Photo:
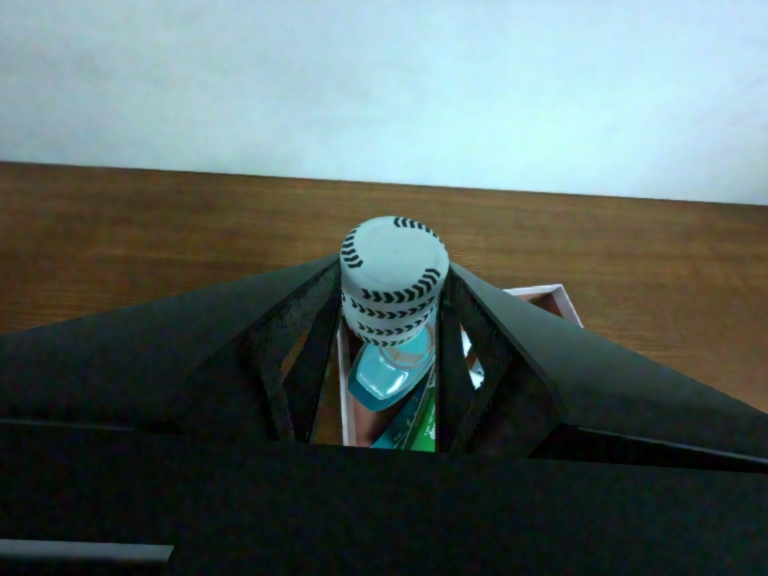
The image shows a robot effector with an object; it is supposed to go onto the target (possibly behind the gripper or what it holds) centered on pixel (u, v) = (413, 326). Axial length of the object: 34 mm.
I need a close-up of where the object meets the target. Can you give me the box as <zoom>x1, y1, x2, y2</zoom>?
<zoom>310, 210, 500, 400</zoom>
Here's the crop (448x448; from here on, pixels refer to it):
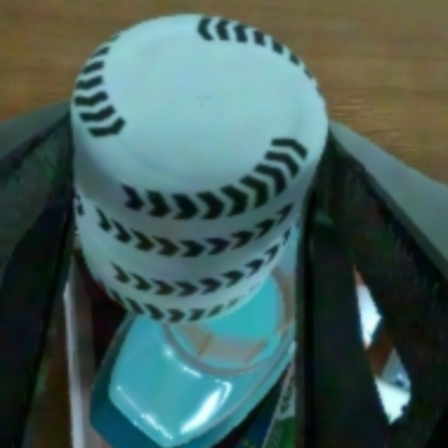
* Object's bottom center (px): [179, 232]
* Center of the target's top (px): [243, 274]
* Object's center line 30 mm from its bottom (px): [198, 117]
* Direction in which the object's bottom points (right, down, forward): [-0.07, 0.54, 0.84]
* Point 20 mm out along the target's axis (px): [263, 237]
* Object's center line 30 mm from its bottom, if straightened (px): [191, 148]
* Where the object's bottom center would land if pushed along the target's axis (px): [176, 251]

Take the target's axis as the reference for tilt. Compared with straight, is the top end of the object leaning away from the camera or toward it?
Away

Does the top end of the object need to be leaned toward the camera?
Yes

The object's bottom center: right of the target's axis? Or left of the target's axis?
Left

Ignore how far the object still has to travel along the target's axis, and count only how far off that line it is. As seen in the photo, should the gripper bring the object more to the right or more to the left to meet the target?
It should bring it more to the right.
